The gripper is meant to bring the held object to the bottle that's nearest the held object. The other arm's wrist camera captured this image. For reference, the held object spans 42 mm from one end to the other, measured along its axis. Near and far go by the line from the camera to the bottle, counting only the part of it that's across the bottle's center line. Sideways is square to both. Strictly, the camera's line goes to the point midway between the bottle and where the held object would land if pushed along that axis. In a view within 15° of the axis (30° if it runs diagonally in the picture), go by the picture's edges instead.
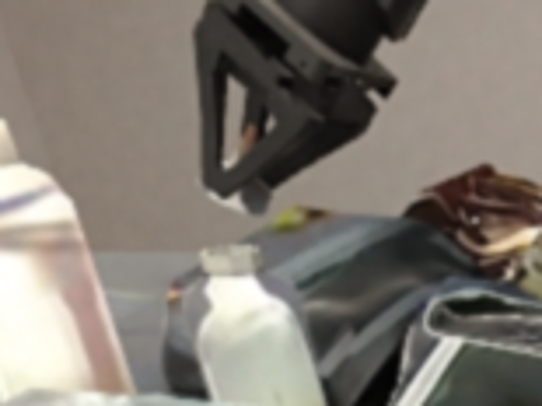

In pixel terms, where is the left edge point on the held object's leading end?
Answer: (196, 183)
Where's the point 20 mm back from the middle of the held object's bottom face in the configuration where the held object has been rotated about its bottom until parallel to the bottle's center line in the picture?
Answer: (222, 159)
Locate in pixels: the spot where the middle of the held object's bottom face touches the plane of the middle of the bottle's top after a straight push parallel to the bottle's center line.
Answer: (243, 245)
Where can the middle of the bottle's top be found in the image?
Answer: (229, 250)
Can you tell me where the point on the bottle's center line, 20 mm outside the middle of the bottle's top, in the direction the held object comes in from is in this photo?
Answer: (219, 212)
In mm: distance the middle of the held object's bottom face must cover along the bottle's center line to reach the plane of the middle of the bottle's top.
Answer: 24.8 mm
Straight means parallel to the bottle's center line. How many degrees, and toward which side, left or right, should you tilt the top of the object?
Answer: 29 degrees, left
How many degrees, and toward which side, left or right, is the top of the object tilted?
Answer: 29 degrees, right
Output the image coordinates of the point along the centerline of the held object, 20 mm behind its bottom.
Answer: (242, 164)
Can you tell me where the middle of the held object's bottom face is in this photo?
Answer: (231, 198)
